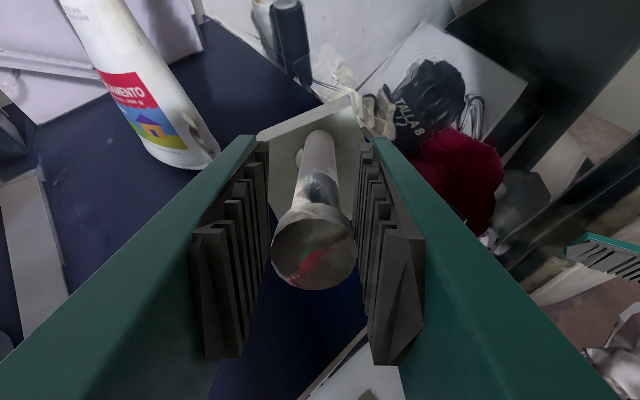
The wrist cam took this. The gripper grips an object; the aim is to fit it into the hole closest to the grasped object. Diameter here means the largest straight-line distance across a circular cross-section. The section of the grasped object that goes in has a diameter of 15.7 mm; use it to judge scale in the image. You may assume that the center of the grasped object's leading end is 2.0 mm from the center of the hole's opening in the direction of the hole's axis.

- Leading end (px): [319, 144]
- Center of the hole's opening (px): [310, 160]
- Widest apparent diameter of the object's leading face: 29 px
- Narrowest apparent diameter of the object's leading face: 27 px
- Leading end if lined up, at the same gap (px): [310, 161]
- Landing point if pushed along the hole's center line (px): [319, 143]
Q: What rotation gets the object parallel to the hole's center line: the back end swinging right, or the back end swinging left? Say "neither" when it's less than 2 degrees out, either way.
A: neither
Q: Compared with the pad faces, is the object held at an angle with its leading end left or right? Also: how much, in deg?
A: Right, 1 degree
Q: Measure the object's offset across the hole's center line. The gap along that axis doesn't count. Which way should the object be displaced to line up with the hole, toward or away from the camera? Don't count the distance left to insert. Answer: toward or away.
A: away
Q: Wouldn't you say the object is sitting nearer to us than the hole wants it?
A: Yes
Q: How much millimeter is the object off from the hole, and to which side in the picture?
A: 3.8 mm to the right
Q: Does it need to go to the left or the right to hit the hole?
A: left
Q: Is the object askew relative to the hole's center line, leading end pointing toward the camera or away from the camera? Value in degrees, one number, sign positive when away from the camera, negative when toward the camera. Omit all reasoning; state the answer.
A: -1
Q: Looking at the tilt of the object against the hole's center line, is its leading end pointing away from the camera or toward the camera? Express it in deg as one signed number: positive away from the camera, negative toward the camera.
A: -1
